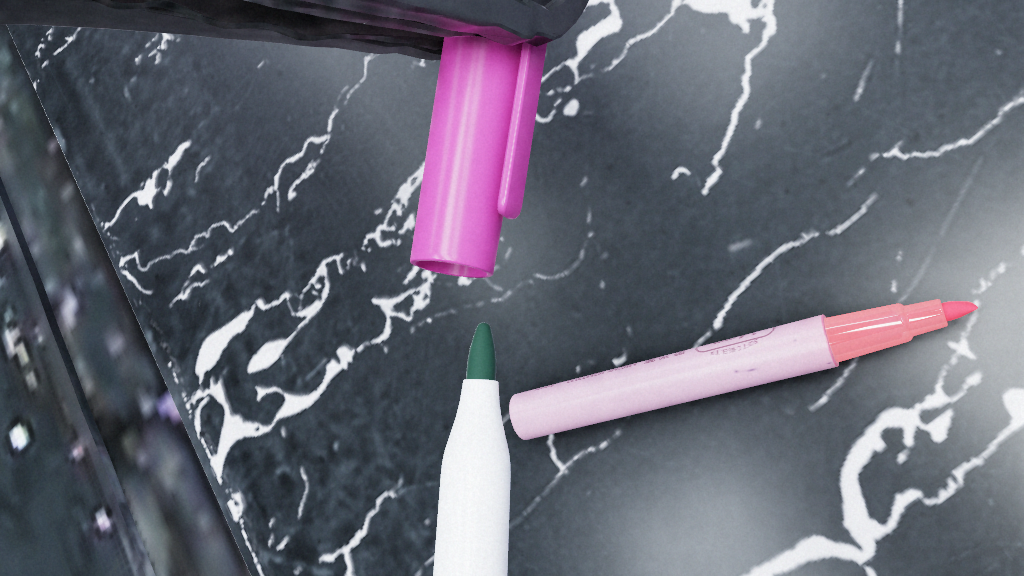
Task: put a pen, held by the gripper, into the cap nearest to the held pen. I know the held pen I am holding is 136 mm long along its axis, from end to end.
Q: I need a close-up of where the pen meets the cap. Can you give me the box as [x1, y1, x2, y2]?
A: [290, 140, 670, 520]
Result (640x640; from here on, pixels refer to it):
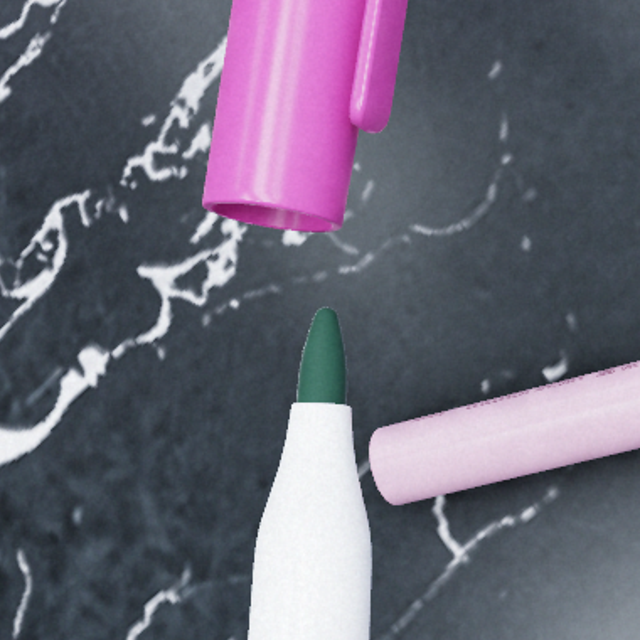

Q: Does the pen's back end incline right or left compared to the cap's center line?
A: right

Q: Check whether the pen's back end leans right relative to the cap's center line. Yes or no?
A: yes

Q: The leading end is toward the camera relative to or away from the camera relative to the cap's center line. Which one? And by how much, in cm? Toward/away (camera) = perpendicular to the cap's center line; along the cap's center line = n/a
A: toward, 0.91 cm

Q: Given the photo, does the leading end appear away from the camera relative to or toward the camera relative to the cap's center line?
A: toward

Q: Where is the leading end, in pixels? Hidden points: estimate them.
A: x=326, y=307

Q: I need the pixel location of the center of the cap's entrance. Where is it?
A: x=272, y=217

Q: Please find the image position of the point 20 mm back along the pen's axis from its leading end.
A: x=311, y=598

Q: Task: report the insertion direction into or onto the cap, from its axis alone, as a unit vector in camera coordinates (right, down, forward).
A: [0.15, -0.98, 0.14]

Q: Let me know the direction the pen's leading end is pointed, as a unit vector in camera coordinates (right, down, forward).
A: [0.05, -0.99, 0.16]

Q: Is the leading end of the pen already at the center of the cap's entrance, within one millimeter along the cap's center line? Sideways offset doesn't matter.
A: no

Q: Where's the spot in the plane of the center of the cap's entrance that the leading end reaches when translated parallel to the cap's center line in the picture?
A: x=341, y=208

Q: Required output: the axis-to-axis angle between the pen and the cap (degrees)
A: 6°
